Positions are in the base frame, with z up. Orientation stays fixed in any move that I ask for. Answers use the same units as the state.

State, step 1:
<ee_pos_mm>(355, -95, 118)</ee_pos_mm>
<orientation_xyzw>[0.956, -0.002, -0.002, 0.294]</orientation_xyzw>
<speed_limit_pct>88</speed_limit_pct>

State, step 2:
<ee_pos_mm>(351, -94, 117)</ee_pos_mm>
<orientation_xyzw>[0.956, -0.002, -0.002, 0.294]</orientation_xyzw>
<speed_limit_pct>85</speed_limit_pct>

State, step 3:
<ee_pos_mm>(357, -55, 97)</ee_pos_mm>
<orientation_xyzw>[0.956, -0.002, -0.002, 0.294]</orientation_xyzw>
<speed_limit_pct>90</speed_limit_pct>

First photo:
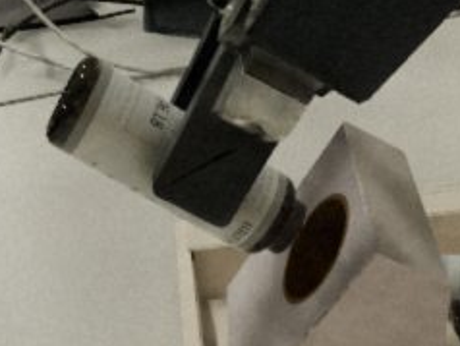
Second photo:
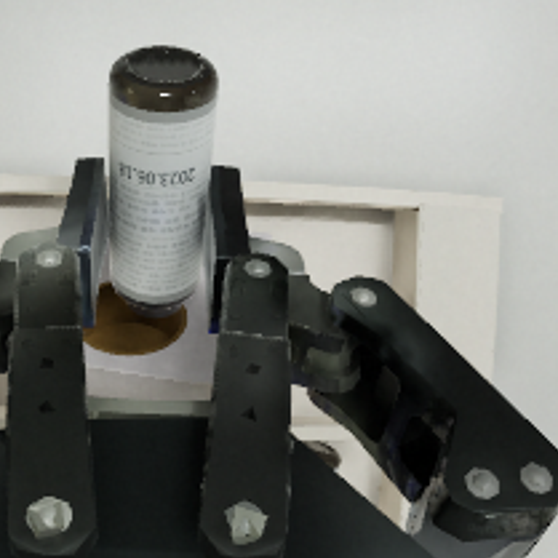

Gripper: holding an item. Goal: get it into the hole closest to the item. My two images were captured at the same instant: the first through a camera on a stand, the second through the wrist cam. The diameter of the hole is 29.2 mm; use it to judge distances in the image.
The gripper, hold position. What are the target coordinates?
(357, -55, 97)
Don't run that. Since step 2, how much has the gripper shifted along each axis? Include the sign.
(6, 39, -20)
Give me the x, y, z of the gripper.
(357, -55, 97)
